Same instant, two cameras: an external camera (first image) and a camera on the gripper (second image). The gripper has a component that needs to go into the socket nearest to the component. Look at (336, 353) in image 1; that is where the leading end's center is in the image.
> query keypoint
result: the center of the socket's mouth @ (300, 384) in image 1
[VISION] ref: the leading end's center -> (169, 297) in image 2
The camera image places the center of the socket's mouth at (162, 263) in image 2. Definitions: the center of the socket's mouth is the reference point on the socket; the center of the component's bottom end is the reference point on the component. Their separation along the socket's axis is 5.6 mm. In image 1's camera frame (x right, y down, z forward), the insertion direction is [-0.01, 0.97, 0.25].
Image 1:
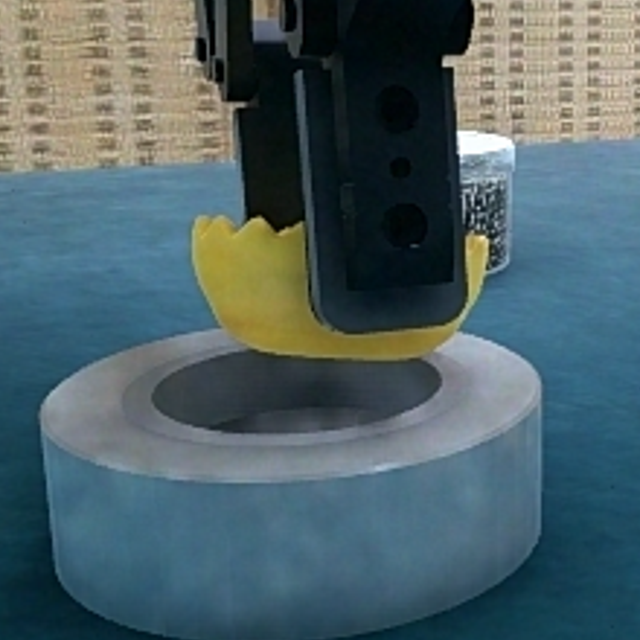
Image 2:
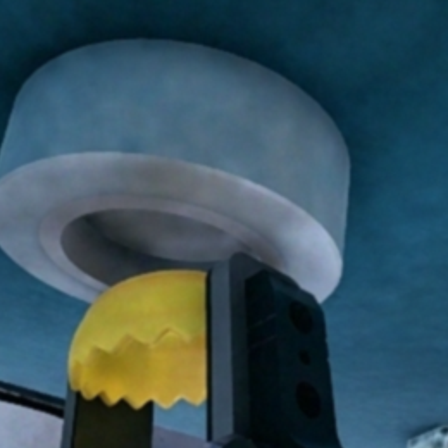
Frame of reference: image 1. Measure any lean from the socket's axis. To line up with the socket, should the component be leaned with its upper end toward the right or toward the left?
Its upper end should be leaned toward the left.
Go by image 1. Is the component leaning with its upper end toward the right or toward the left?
Its upper end is leaning toward the right.
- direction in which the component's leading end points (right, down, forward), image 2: [-0.09, -0.92, 0.37]
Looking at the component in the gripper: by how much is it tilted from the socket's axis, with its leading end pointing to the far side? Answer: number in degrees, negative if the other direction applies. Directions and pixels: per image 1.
-13.5
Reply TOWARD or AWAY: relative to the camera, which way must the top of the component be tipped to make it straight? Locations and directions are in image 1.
TOWARD
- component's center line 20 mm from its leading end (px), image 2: (176, 377)
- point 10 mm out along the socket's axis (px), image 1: (297, 326)
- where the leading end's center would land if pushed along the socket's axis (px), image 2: (173, 275)
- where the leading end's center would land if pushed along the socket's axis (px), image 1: (337, 385)
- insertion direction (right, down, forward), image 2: [0.15, -0.94, 0.31]
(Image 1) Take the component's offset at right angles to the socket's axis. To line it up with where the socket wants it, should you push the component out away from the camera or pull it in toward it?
Push out
